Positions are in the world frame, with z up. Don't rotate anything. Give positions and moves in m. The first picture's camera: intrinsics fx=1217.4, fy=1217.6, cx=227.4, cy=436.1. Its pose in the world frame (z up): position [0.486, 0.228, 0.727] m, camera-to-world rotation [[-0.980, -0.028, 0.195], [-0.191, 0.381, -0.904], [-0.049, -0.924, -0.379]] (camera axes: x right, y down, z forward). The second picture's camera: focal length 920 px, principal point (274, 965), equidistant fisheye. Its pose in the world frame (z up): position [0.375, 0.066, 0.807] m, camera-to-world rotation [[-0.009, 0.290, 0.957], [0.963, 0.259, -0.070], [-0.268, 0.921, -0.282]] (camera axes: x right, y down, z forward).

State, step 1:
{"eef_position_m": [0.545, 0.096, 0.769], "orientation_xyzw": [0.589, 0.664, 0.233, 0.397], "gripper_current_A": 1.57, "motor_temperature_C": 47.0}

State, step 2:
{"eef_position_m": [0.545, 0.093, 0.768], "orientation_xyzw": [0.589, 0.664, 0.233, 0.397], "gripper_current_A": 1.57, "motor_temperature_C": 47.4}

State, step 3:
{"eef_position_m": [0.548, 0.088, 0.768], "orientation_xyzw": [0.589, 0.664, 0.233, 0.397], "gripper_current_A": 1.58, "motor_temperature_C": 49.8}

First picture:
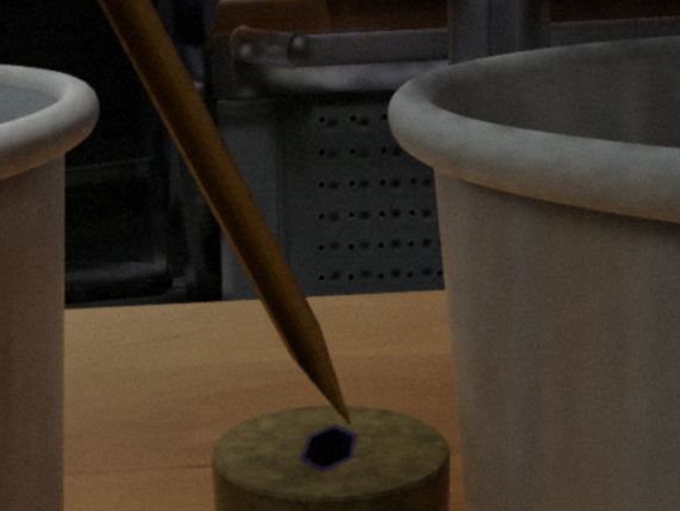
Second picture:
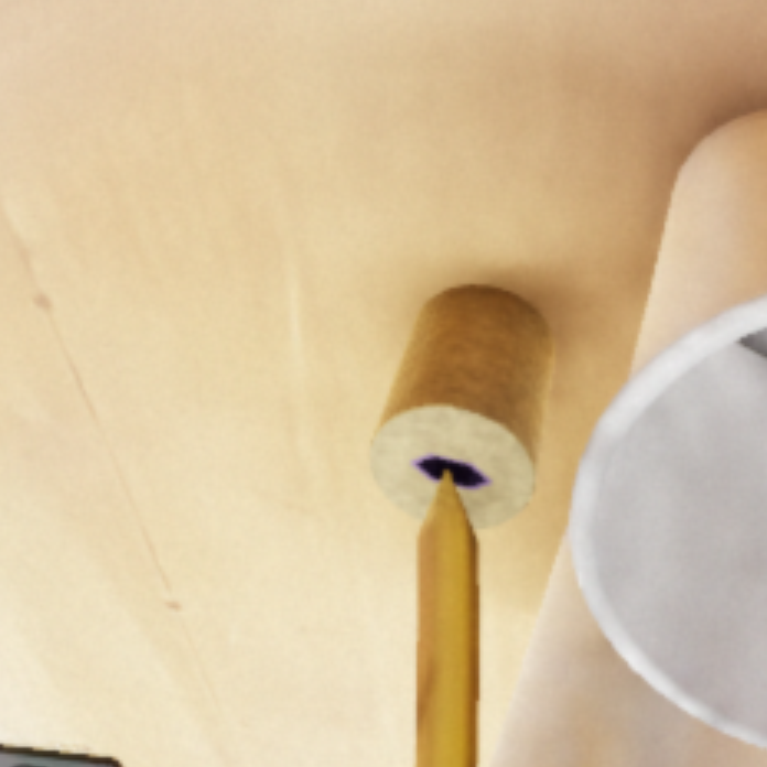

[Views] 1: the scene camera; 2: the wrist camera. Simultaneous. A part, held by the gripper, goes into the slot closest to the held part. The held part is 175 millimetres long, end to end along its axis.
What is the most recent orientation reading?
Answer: [0.589, 0.664, 0.233, 0.397]
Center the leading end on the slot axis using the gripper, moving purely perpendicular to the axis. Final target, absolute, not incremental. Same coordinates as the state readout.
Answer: [0.551, 0.089, 0.768]
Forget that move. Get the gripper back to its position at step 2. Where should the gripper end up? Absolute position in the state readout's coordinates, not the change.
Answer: [0.545, 0.093, 0.768]
